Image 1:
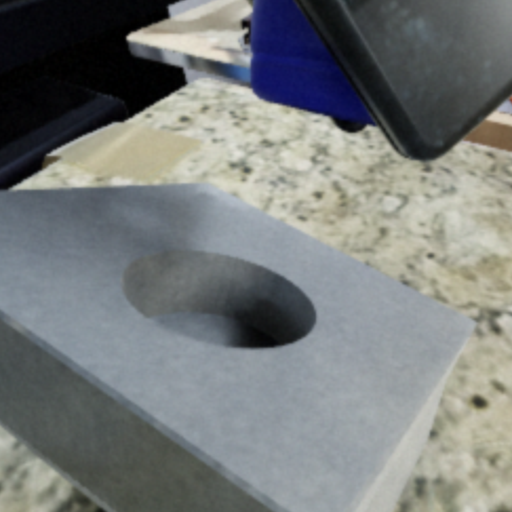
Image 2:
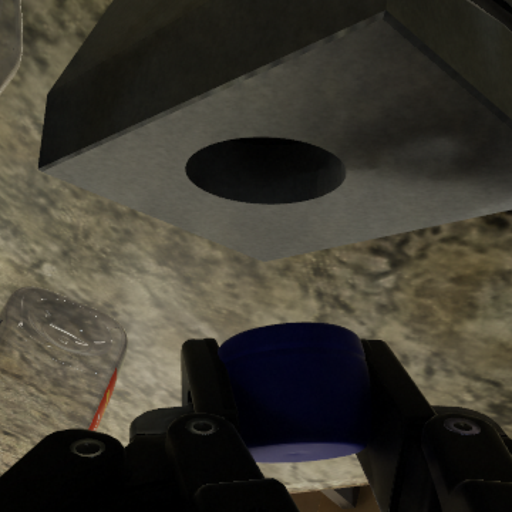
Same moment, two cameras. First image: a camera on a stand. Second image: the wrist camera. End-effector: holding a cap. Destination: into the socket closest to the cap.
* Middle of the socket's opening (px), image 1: [226, 293]
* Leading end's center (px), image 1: [342, 118]
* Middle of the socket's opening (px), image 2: [264, 174]
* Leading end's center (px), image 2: [287, 342]
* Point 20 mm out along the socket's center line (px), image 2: [258, 269]
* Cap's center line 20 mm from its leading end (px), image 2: [296, 437]
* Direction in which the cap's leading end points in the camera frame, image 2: [-0.04, -0.95, 0.30]
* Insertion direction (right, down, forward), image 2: [0.09, -0.98, 0.20]
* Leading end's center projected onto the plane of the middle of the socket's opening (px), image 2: [295, 201]
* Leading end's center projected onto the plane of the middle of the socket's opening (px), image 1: [292, 284]

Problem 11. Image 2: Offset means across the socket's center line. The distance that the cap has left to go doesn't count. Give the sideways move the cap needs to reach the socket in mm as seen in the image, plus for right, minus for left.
-6.7 mm

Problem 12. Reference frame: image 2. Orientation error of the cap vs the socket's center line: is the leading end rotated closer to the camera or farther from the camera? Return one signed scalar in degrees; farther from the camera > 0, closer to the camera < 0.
5

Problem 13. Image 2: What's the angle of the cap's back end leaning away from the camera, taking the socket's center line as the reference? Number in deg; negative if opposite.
-5

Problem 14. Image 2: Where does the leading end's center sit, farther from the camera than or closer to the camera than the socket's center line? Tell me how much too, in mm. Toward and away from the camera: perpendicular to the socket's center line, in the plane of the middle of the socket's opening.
Farther, 13.9 mm

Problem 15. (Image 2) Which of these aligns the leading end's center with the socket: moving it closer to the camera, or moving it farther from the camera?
Closer

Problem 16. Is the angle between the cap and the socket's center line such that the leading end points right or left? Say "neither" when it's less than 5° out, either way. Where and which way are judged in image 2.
Left
